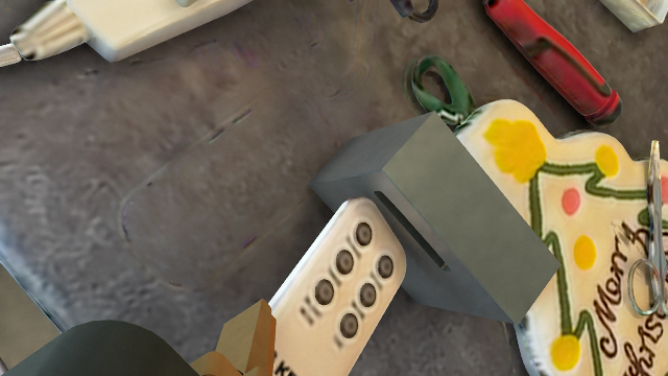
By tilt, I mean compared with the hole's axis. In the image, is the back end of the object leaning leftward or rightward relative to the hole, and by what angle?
Rightward, 6°
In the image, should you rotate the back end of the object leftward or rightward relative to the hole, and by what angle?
Leftward, 6°
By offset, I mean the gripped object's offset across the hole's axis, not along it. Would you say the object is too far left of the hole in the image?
Yes
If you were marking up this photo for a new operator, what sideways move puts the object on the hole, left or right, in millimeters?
Right, 8.8 mm
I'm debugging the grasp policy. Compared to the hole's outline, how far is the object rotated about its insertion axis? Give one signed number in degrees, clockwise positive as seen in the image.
13°
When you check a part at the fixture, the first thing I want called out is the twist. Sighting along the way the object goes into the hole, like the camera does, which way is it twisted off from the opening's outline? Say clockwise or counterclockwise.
clockwise
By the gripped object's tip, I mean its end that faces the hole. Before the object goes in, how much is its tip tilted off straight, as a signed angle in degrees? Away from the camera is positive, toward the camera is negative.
+16°
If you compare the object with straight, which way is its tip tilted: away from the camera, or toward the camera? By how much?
Away from the camera, 16 degrees
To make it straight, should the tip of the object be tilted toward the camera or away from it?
The tip should be tilted 16° toward the camera.
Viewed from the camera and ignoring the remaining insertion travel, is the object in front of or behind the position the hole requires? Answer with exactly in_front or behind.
behind
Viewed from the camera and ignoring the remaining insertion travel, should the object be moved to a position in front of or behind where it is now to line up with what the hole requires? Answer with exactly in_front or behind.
in_front
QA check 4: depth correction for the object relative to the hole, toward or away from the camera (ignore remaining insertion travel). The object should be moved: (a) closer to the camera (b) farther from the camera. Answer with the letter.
a
